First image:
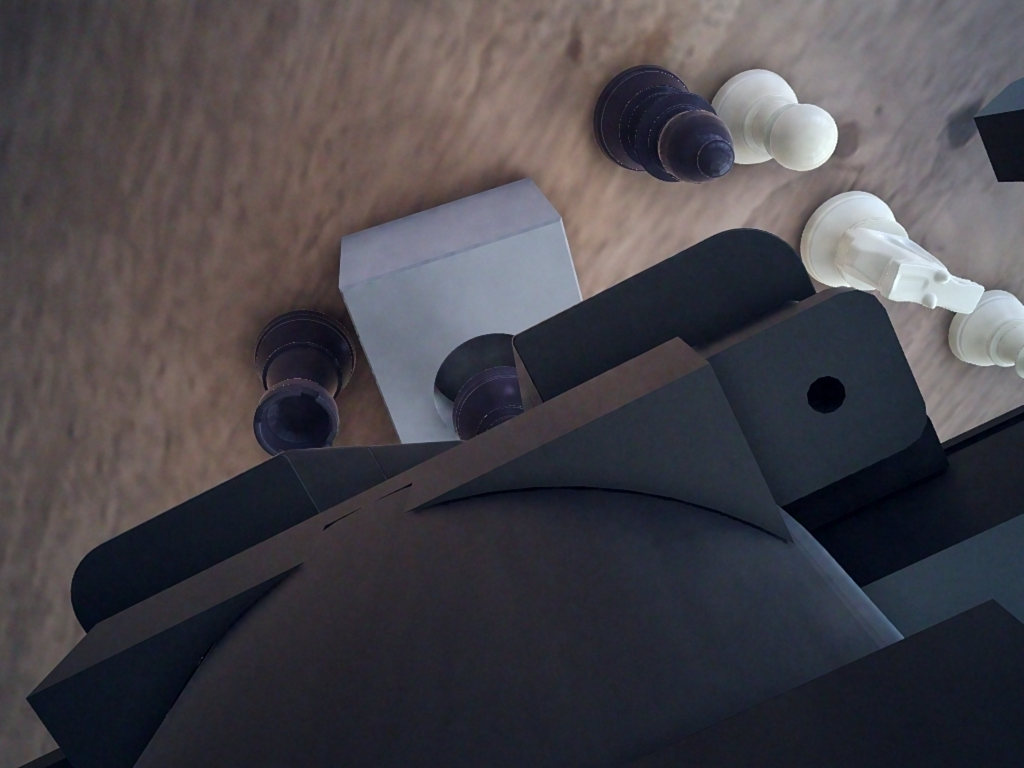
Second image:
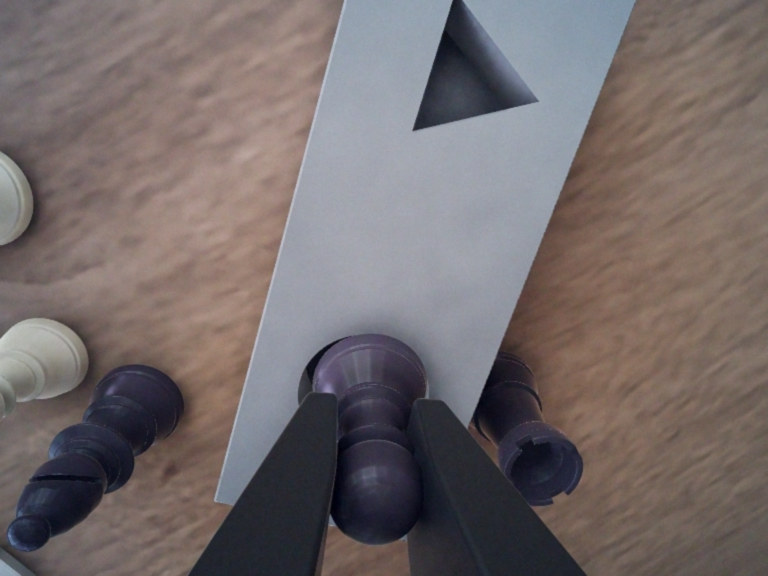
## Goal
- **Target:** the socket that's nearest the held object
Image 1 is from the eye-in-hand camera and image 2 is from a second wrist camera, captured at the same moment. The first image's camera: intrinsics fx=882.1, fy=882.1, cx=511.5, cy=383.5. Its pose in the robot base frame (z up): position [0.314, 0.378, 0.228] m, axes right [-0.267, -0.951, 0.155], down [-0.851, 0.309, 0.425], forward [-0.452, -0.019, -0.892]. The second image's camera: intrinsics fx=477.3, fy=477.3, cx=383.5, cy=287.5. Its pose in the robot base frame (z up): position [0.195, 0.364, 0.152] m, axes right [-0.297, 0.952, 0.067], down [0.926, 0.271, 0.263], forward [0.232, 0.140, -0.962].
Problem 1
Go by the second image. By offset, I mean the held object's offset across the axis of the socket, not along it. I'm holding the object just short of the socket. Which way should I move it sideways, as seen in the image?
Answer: Left.
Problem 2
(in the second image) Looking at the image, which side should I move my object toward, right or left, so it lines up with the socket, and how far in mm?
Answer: Left, 1.2 mm
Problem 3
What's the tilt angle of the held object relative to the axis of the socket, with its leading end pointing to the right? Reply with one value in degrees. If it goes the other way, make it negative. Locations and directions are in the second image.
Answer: 1
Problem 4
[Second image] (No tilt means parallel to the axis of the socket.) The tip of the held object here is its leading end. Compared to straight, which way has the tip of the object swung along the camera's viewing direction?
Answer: Toward the camera
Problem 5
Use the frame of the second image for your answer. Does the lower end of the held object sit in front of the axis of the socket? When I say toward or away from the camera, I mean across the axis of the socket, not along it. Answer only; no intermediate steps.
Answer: Yes
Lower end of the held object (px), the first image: (503, 413)
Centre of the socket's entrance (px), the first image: (494, 389)
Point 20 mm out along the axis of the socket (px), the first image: (510, 438)
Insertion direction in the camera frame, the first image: [-0.16, -0.43, 0.89]
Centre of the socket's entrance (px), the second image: (364, 396)
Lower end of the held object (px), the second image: (370, 384)
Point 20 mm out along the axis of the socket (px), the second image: (367, 463)
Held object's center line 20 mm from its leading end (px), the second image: (374, 460)
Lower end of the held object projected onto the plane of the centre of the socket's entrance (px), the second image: (369, 377)
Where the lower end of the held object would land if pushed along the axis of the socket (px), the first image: (500, 406)
